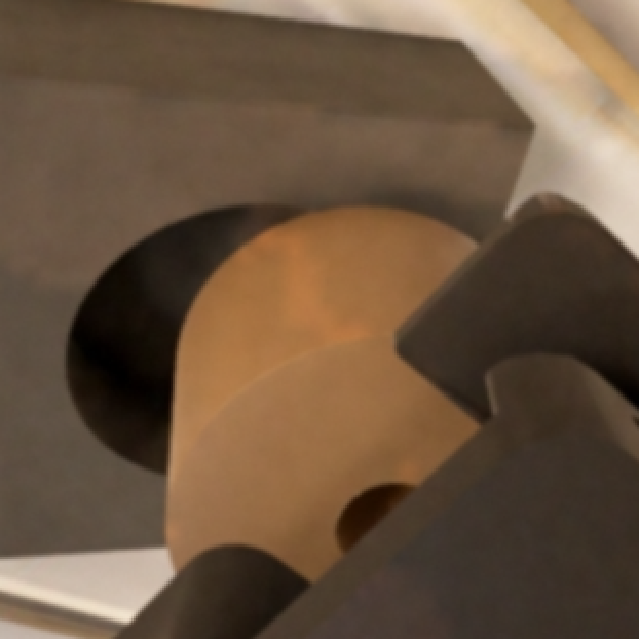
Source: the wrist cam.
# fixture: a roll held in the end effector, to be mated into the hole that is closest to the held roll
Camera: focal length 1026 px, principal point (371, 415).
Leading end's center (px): (355, 372)
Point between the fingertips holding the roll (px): (385, 454)
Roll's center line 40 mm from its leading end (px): (383, 498)
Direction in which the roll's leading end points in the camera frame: [-0.13, -0.54, 0.83]
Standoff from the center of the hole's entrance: 13 mm
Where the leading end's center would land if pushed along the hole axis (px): (337, 331)
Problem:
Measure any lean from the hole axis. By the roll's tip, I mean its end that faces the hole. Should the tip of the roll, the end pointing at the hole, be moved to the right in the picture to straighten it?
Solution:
No
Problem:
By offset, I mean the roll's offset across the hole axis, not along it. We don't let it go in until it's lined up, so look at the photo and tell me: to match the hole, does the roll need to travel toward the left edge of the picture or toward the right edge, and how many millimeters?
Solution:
Toward the left edge, 19 mm
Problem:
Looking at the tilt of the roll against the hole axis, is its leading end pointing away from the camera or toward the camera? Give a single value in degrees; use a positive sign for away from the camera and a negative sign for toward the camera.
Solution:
+12.1
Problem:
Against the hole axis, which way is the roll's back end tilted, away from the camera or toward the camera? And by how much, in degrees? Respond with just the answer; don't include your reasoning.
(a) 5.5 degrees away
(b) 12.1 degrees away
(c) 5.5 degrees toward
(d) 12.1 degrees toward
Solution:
d
